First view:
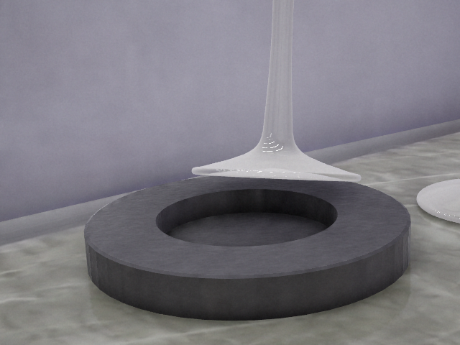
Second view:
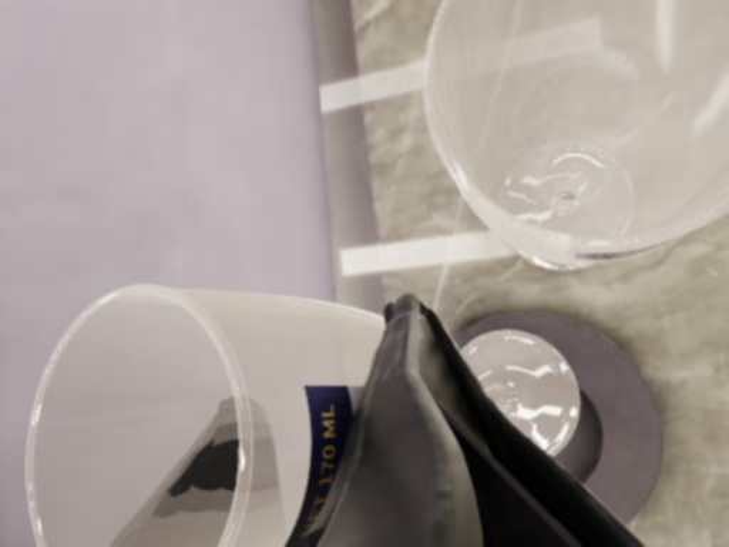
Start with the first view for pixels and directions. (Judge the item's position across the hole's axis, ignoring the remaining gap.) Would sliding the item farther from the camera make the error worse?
Yes
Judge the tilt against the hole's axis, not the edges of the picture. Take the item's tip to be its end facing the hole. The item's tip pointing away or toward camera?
toward
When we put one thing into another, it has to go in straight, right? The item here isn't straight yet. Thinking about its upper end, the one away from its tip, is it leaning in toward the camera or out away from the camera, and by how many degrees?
Out away from the camera, 15 degrees.
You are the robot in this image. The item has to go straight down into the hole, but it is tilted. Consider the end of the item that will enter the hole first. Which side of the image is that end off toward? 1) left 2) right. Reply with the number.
1
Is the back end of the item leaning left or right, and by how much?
Right, 5°
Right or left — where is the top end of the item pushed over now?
It is pushed over to the right.
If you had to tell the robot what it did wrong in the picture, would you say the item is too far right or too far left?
I'd say it's too far right.
